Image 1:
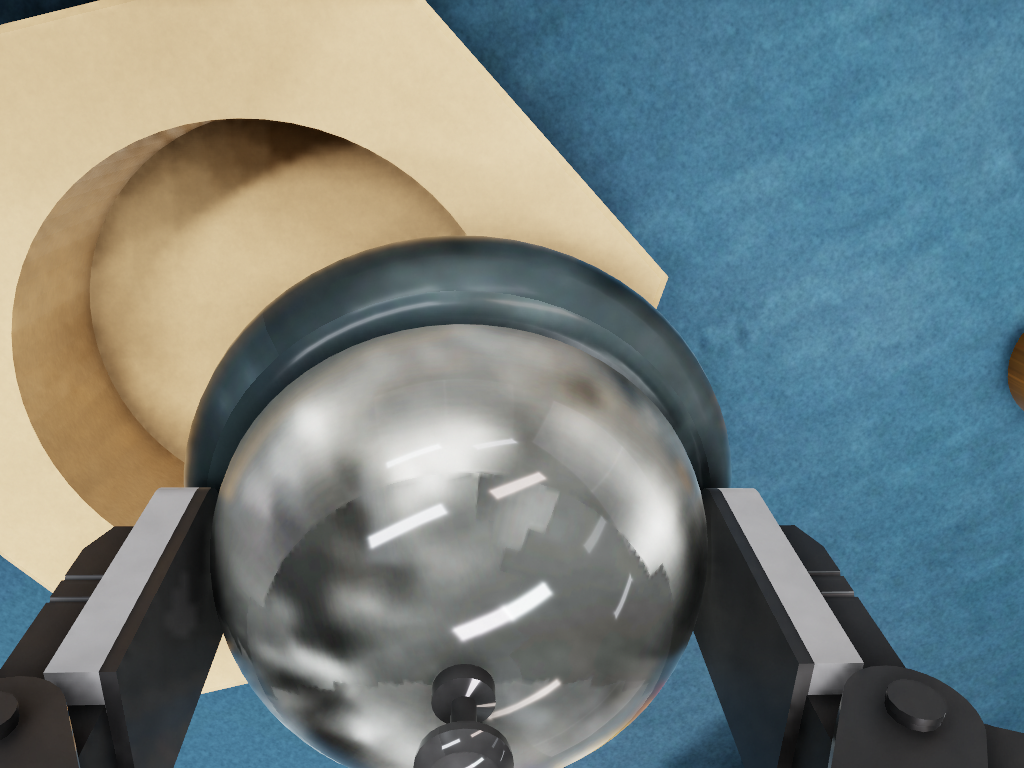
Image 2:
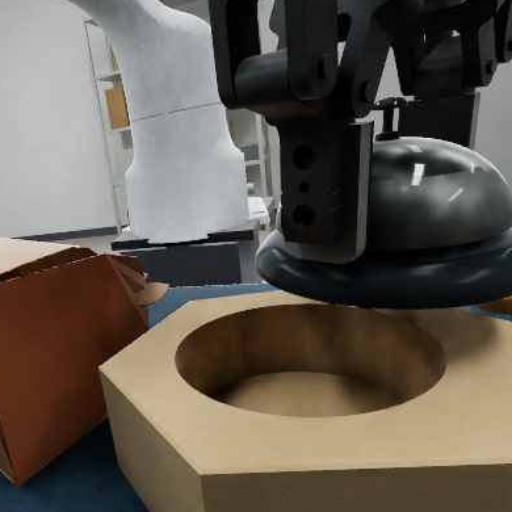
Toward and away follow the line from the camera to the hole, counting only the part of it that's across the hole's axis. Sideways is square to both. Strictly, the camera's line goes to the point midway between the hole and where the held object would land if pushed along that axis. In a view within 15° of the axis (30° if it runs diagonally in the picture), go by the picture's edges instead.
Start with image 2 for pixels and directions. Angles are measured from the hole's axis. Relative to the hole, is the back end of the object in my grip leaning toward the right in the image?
Yes
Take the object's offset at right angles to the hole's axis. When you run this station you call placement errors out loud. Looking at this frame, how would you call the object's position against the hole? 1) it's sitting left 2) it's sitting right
2
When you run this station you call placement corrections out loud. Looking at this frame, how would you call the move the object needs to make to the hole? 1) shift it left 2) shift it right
1
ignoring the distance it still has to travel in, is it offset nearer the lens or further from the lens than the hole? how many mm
further from the lens, 23.5 mm
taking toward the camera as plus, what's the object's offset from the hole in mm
-23.5 mm
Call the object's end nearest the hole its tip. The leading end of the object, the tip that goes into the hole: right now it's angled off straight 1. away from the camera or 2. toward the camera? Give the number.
1
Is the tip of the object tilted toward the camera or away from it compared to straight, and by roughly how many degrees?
Away from the camera, 2°
